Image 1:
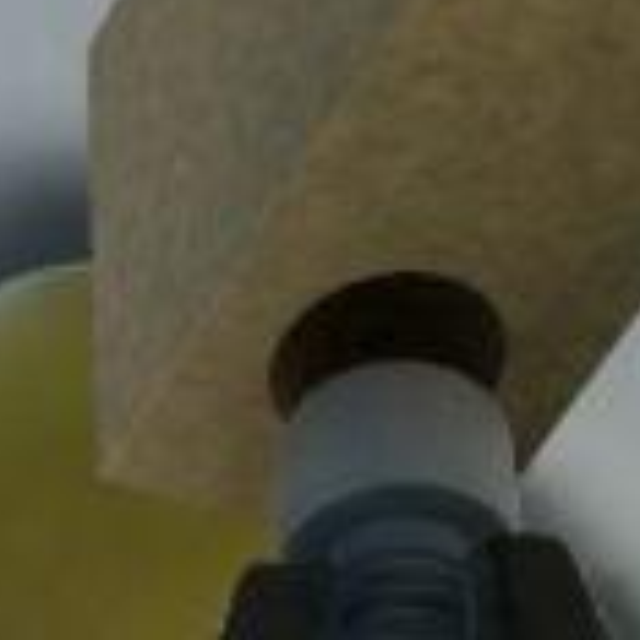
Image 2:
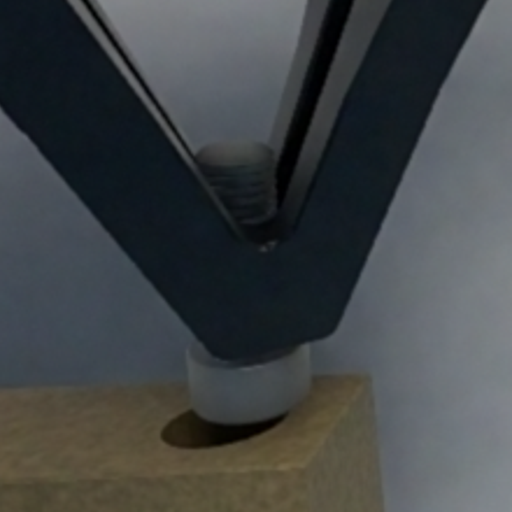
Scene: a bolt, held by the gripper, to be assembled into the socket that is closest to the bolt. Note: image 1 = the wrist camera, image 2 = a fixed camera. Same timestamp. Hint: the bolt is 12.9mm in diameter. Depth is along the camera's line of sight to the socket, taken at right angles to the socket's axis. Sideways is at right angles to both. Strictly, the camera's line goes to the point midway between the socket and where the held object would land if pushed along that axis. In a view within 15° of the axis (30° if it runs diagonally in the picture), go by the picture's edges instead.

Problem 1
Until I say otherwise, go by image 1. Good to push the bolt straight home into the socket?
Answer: No. Tilt the bolt's back end 8 deg to the right, pivoting on its leading end. Shift the bolt 0.6 mm to the right and 3.0 mm nearer to the camera. Then slide it straight in.
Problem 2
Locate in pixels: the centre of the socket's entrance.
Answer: (389, 365)
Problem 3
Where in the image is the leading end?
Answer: (395, 438)
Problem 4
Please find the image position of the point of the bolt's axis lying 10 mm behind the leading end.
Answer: (402, 605)
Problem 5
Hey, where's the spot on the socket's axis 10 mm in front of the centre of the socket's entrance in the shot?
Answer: (423, 518)
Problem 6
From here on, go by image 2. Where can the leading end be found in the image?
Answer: (253, 396)
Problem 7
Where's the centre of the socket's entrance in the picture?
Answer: (227, 420)
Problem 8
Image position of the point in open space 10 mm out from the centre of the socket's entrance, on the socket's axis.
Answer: (217, 345)
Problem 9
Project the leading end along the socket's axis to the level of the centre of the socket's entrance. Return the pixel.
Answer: (255, 413)
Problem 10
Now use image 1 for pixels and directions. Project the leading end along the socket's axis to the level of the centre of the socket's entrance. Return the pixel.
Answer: (388, 405)
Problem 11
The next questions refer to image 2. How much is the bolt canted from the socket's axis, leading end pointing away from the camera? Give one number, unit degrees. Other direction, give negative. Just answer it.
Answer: 8
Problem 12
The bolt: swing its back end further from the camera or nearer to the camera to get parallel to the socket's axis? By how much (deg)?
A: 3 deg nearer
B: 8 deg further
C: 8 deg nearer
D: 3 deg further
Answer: B
